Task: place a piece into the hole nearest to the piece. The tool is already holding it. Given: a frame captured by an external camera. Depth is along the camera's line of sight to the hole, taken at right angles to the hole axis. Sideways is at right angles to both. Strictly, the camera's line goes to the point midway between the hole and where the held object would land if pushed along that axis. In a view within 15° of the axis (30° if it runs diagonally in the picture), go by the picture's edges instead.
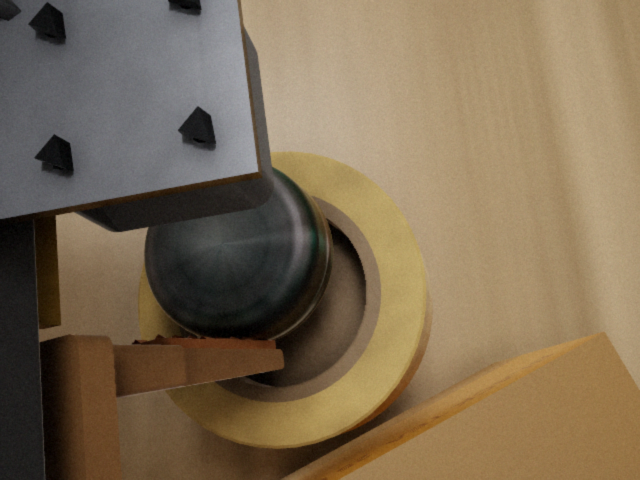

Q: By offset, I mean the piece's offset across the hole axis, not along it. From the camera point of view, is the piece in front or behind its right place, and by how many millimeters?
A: Behind, 8.2 mm
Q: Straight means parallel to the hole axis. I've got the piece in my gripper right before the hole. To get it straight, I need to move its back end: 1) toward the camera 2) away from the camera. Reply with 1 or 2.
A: 1
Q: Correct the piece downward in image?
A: Yes
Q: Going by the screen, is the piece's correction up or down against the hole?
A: The correction is down on the screen.
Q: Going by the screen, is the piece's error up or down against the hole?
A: The error is up on the screen.
